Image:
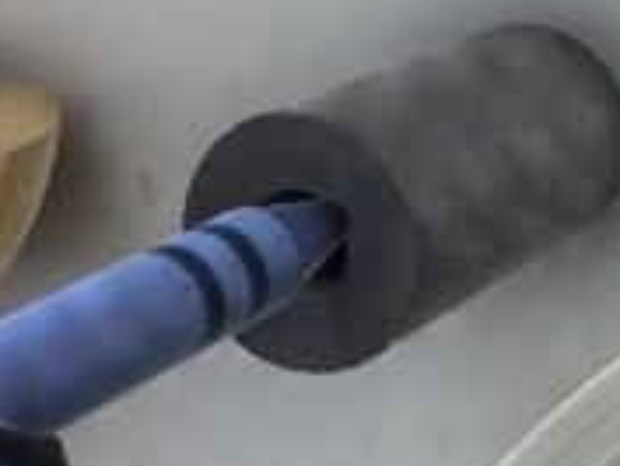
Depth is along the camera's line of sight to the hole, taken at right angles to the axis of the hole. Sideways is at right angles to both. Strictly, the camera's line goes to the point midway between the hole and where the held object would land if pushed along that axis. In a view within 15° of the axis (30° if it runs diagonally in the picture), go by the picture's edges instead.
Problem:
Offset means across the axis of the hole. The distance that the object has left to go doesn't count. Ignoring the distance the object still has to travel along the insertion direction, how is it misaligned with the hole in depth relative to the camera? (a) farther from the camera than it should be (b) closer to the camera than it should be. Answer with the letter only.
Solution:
b
